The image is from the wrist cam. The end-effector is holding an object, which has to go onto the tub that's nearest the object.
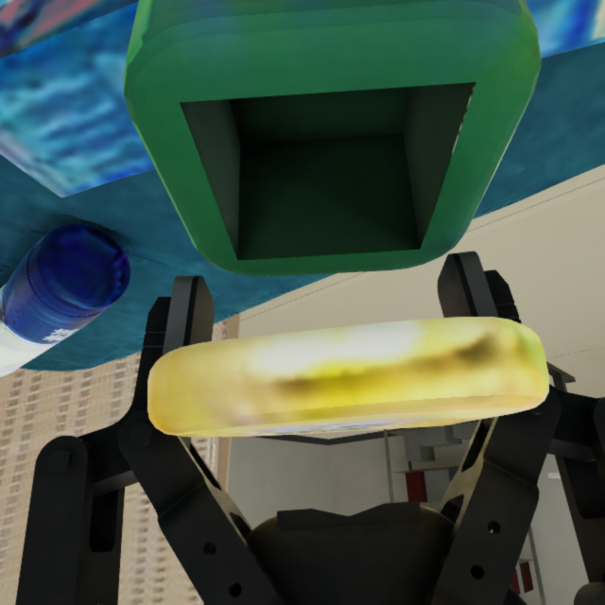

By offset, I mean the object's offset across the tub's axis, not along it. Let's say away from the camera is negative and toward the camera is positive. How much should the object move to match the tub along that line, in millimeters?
+27.4 mm
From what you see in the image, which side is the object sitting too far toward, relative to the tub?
The left
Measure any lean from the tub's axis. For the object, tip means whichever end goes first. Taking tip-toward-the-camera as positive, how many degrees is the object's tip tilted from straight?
7 degrees
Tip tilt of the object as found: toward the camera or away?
As found, the tip is tilted 7° toward the camera.
